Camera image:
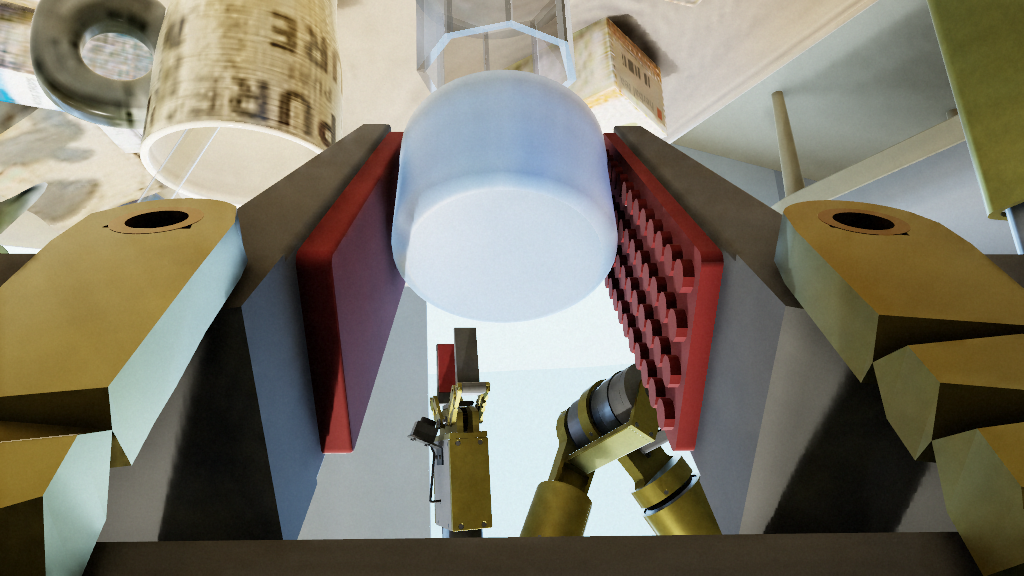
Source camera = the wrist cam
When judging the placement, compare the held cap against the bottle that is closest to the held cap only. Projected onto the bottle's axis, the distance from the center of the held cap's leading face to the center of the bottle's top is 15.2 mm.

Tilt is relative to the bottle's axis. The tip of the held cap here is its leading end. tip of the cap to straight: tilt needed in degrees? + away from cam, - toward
-23°

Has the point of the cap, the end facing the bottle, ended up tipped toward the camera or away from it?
Away from it

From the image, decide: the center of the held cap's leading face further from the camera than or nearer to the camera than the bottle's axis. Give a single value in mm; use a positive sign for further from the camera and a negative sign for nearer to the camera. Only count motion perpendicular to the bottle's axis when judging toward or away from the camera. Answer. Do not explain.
-0.3

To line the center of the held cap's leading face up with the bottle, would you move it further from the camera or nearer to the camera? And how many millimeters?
0.3 mm further

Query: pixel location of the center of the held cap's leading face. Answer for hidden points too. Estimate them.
[503, 156]

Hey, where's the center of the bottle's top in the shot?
[498, 75]

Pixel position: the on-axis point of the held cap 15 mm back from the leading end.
[504, 223]

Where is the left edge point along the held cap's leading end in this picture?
[402, 160]

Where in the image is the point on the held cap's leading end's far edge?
[505, 227]

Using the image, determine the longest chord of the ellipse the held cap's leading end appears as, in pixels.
203

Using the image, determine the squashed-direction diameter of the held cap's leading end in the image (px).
161

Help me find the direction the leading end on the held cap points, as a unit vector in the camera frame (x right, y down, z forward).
[-0.02, -0.77, 0.64]

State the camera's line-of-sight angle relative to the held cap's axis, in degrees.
39

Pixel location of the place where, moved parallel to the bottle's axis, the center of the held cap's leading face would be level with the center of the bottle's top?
[499, 74]
